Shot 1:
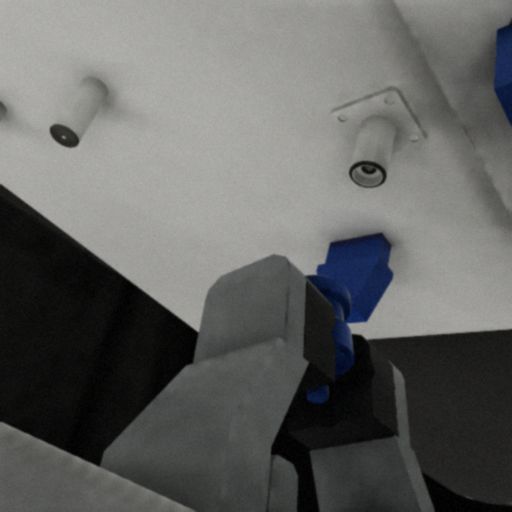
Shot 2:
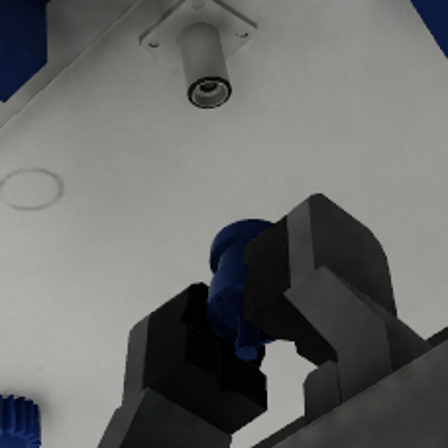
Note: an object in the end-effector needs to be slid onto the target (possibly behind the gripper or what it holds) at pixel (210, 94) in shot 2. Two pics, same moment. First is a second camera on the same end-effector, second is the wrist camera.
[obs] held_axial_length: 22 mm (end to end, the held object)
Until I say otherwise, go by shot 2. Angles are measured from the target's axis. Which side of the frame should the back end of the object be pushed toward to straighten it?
Right

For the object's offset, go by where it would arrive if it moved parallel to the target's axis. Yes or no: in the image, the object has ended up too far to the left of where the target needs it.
No

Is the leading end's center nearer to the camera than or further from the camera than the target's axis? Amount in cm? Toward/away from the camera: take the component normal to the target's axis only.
Further, 0.53 cm

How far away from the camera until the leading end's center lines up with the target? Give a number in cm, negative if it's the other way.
-0.53

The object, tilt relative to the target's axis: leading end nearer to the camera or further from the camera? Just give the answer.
Further

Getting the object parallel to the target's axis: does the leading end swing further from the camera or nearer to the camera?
Nearer
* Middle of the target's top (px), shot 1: (367, 176)
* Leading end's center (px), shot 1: (312, 297)
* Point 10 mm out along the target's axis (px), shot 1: (359, 210)
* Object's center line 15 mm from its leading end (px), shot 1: (316, 362)
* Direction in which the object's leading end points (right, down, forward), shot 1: [0.03, -0.73, 0.68]
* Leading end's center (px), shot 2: (254, 250)
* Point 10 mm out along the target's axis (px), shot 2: (217, 133)
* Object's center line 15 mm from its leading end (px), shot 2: (251, 316)
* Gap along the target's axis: 3.26 cm
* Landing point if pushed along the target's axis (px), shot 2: (224, 110)
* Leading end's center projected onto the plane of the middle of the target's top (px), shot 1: (343, 177)

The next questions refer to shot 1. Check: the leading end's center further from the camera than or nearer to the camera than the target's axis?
Further

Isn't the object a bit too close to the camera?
No
